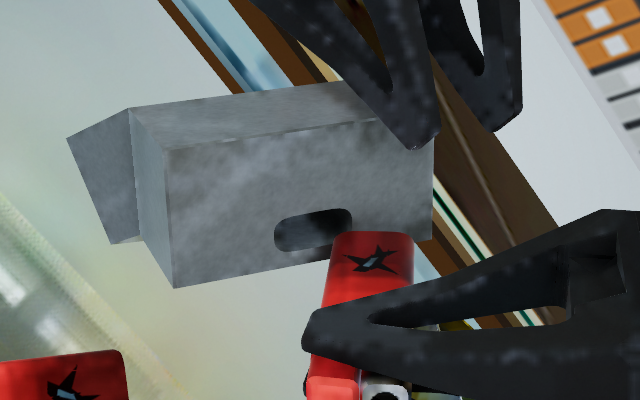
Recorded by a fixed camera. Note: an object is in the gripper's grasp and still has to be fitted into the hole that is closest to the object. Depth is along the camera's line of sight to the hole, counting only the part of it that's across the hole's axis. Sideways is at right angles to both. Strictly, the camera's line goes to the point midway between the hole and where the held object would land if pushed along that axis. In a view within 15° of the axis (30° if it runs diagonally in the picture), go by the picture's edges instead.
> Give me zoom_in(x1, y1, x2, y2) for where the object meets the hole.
zoom_in(240, 40, 550, 350)
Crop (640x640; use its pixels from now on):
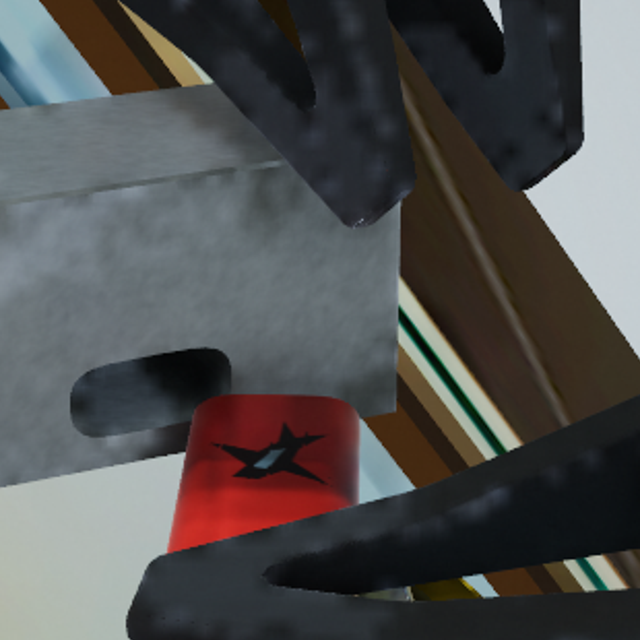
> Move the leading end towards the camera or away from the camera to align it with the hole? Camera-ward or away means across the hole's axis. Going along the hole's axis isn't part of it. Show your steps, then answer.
Leading end at [276, 422], hole at [152, 392]
Gap along the axis ≈ 5.1 mm
Pushed straight in, it lands at [261, 409]
Its miss has a component of 91.9 px away from the camera
Scale that way ≈ 6.03 px/mm
Offset = 91.9 / 6.03 = 15.2 mm
Answer: Towards
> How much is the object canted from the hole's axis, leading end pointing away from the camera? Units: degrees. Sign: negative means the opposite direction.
19
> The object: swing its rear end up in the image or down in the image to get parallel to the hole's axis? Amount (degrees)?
Up, 21 degrees
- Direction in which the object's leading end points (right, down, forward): [0.09, -0.38, 0.92]
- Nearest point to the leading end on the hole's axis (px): [165, 405]
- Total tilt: 27 degrees
